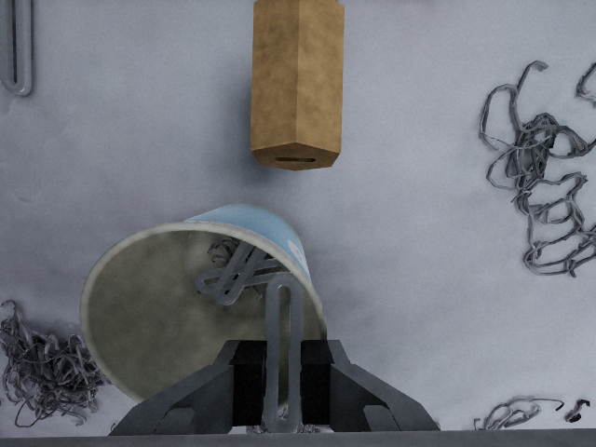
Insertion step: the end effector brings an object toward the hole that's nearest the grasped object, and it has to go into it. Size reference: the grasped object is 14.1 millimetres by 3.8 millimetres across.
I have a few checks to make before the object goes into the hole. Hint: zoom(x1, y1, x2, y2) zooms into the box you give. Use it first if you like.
zoom(120, 127, 440, 447)
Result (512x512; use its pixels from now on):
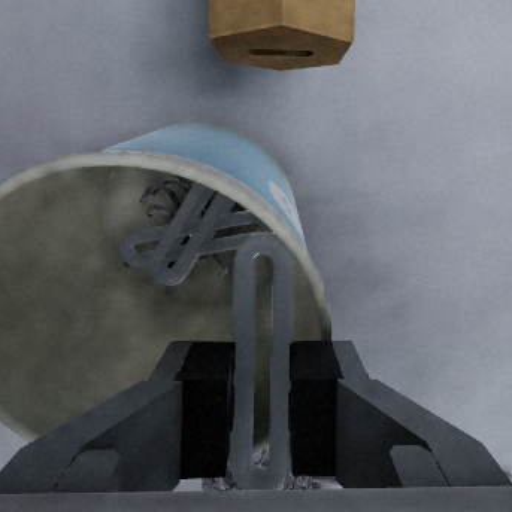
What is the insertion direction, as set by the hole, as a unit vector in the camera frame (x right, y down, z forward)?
[0.02, -1.00, 0.01]
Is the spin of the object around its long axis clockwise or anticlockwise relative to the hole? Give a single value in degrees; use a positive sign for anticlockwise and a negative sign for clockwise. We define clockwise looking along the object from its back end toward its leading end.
10
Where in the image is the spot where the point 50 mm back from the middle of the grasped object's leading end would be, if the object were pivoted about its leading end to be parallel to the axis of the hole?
(259, 448)
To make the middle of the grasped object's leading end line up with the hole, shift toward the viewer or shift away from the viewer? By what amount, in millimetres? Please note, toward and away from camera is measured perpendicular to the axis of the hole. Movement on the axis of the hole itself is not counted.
Toward, 0.6 mm
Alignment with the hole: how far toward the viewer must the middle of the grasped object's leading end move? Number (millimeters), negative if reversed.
0.6
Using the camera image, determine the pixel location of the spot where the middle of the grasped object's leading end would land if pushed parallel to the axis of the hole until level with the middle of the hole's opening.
(269, 53)
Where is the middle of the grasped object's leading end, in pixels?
(265, 232)
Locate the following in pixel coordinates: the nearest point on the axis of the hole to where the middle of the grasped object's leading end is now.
(276, 232)
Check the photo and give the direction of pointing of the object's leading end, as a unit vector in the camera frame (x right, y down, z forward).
[0.02, -1.00, 0.02]
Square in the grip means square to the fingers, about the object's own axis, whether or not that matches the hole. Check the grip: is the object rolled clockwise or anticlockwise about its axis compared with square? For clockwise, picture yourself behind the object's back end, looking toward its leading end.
Anticlockwise
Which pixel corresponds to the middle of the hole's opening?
(281, 52)
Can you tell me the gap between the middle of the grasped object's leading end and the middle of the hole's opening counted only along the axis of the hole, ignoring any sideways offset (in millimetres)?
41.7 mm
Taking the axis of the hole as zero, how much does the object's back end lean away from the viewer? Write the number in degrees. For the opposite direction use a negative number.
-1
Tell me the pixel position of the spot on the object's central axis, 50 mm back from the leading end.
(260, 450)
